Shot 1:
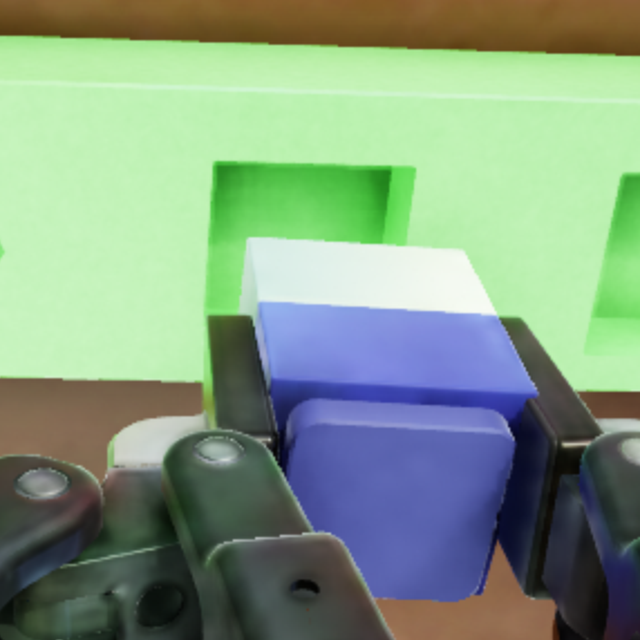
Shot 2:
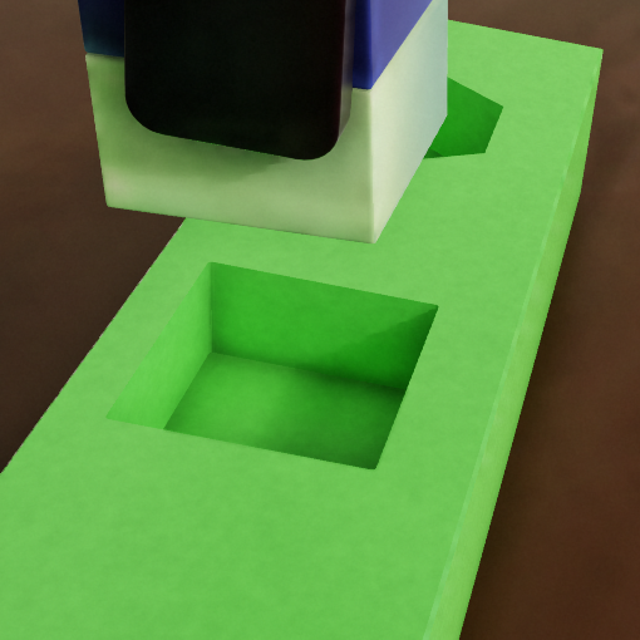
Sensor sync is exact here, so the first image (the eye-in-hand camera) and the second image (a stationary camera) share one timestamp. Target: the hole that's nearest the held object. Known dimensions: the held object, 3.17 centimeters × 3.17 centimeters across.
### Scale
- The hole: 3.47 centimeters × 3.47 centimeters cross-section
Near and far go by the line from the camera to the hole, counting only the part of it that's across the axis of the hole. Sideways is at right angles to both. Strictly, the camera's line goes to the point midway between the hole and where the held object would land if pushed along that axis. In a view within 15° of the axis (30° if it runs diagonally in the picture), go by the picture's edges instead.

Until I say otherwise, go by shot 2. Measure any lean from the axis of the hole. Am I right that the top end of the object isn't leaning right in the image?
Yes

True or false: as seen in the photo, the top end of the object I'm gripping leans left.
True

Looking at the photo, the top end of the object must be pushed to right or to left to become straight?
right

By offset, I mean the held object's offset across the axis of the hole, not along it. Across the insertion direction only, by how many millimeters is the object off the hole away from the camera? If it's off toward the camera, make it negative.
-0.7 mm

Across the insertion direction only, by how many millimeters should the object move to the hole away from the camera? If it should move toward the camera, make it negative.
+0.7 mm

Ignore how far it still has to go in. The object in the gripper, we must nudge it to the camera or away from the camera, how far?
Away from the camera, 0.7 mm.

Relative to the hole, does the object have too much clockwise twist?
Yes.

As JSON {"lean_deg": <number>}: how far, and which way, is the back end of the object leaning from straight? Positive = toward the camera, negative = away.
{"lean_deg": -2.2}

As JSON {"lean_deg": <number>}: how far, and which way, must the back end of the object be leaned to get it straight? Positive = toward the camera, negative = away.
{"lean_deg": 2.2}

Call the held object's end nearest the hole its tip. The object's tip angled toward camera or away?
toward
